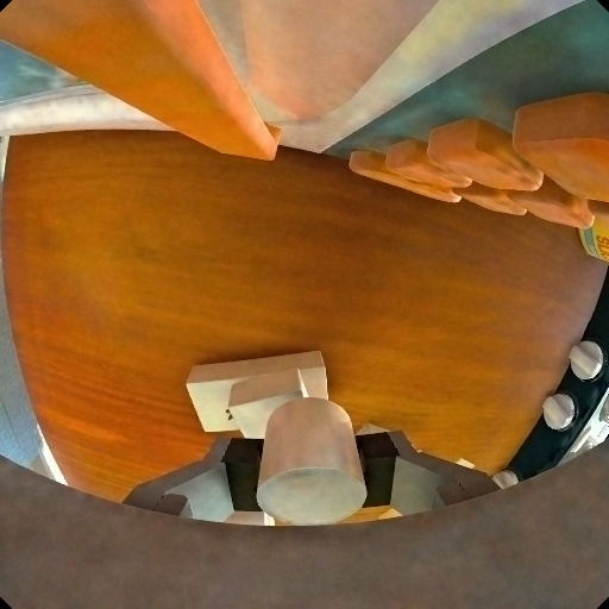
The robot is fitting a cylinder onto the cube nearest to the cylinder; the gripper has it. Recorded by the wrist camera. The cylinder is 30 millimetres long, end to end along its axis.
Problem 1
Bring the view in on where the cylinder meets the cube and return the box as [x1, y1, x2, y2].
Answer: [160, 250, 450, 540]
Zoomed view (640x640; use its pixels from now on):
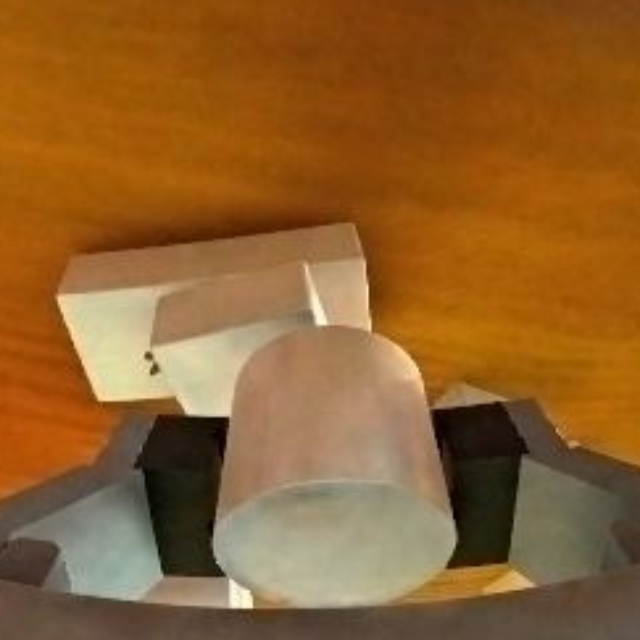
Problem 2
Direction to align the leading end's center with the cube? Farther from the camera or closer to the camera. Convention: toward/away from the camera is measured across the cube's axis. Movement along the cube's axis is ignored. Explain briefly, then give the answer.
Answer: Leading end at (328, 398), cube at (255, 387)
Gap along the axis ≈ 14.4 mm
Pushed straight on, it lands at (318, 339)
Its miss has a component of 42.3 px closer to the camera
Scale that way ≈ 4.07 px/mm
Offset = 42.3 / 4.07 = 10.4 mm
Final answer: Farther
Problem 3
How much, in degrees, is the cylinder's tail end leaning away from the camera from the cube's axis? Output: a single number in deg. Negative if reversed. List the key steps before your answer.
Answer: If it were straight, the cylinder would be seen about 47° from end-on
It's seen about 42° from end-on
Its tail end leans 47 - 42 = 5° closer to the camera, so its leading end points farther from the camera
Final answer: -5
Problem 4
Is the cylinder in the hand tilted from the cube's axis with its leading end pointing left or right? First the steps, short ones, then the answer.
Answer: Leading end at (328, 398)
20 mm back along its center line: (332, 496)
If it were straight, that would be at (346, 502)
The difference has a component of 13.6 px left
At about 7.71 px/mm, that's 13.6 / 7.71 = 1.8 mm
Its tail end leans asin(1.8 / 20) = 5° that way, so its leading end points right
Final answer: Right
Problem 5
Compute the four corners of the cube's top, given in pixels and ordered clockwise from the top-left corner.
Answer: (145, 347), (312, 306), (354, 418), (208, 452)
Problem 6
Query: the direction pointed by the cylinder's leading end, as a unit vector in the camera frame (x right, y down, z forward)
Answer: [-0.01, -0.29, 0.96]
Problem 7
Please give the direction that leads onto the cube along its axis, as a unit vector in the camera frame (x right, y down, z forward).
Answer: [-0.10, -0.36, 0.93]
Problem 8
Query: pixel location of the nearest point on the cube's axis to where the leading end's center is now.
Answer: (257, 447)
